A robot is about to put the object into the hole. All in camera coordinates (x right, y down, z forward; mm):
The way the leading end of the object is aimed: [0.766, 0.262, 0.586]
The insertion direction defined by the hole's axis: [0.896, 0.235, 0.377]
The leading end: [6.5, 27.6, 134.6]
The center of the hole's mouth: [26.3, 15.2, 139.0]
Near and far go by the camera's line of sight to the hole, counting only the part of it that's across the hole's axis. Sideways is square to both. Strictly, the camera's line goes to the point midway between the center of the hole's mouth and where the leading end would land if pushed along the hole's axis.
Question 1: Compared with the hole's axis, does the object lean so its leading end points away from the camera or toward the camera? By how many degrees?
14° away

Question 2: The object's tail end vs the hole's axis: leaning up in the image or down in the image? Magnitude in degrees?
1° up

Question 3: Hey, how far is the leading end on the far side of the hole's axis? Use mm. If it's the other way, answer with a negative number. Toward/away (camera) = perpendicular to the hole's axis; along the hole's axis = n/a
4.3

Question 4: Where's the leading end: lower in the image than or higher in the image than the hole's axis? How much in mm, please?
16.6 mm lower
